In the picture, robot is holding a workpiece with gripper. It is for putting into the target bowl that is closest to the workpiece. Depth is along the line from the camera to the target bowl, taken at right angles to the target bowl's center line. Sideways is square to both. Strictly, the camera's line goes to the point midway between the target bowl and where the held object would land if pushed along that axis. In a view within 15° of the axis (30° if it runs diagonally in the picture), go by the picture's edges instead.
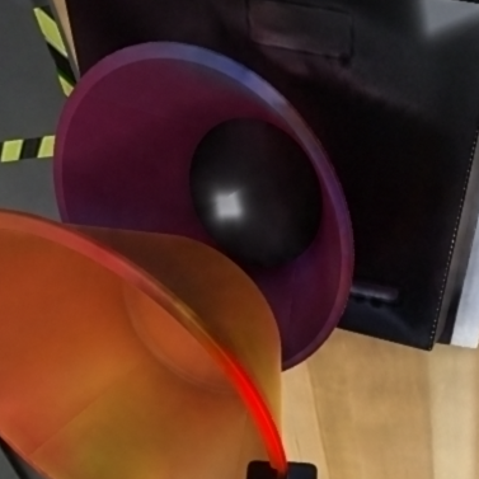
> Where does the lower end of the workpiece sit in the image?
(201,320)

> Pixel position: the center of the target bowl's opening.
(195,240)

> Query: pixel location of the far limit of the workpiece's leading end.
(159,353)

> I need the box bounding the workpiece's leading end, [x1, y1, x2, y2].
[125, 233, 282, 390]

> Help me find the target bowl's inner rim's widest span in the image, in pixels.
335 px

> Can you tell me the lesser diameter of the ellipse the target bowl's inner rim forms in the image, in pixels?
245 px

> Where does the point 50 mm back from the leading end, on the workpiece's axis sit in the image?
(113,408)

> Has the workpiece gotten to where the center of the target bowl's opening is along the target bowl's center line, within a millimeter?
no

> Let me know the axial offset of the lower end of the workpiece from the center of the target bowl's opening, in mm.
22.7 mm

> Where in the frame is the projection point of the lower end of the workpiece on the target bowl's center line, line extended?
(162,266)

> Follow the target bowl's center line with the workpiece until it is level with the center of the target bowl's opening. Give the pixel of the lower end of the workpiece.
(230,291)

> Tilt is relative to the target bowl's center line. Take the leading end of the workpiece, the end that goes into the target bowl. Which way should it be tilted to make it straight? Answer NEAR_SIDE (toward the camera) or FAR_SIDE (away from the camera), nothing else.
FAR_SIDE

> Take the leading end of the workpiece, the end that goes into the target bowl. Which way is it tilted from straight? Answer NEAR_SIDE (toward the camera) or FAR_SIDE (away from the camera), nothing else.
NEAR_SIDE

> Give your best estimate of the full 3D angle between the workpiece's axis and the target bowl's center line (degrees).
5°
